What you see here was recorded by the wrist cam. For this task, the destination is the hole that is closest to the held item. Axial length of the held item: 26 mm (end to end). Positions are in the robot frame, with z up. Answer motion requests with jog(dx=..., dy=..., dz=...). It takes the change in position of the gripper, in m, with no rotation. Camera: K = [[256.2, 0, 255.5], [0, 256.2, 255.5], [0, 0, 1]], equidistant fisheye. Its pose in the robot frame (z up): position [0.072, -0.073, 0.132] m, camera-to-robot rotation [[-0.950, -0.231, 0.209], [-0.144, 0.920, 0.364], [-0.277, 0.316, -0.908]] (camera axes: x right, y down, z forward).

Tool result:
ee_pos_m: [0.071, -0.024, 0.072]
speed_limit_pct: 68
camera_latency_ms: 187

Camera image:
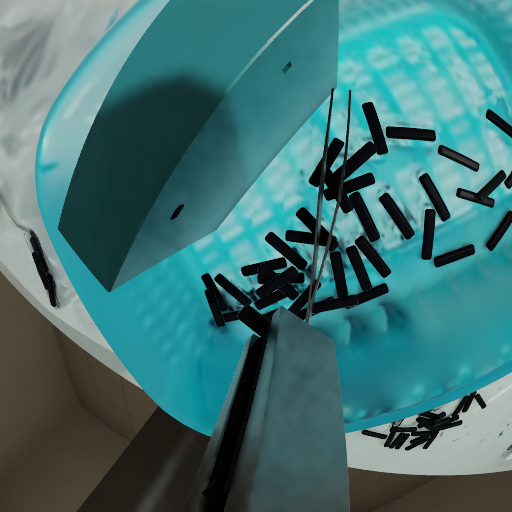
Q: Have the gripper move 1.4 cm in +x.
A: jog(dx=0.014, dy=0.000, dz=0.000)
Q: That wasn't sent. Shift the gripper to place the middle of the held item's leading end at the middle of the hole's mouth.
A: jog(dx=0.025, dy=-0.023, dz=-0.004)
